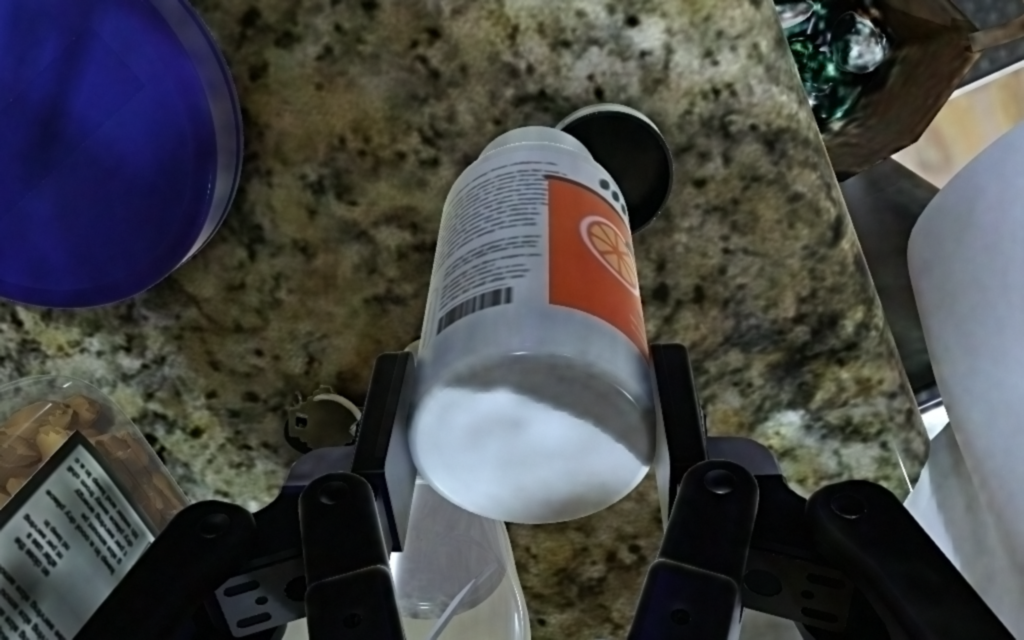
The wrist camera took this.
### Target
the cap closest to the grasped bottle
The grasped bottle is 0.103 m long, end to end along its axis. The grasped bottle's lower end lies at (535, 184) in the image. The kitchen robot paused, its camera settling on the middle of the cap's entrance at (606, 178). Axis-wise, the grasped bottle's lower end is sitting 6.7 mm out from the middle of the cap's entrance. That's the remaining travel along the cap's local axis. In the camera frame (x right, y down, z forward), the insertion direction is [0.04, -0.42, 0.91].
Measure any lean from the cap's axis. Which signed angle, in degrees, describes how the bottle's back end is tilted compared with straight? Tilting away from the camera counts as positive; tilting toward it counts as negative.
+14.3°
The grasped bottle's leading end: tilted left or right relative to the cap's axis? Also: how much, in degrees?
1.1° right
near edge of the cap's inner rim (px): (601, 115)
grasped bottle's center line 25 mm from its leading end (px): (534, 231)
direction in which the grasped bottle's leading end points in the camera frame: [0.03, -0.63, 0.78]
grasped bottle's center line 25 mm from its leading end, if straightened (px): (534, 209)
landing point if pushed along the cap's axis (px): (535, 178)
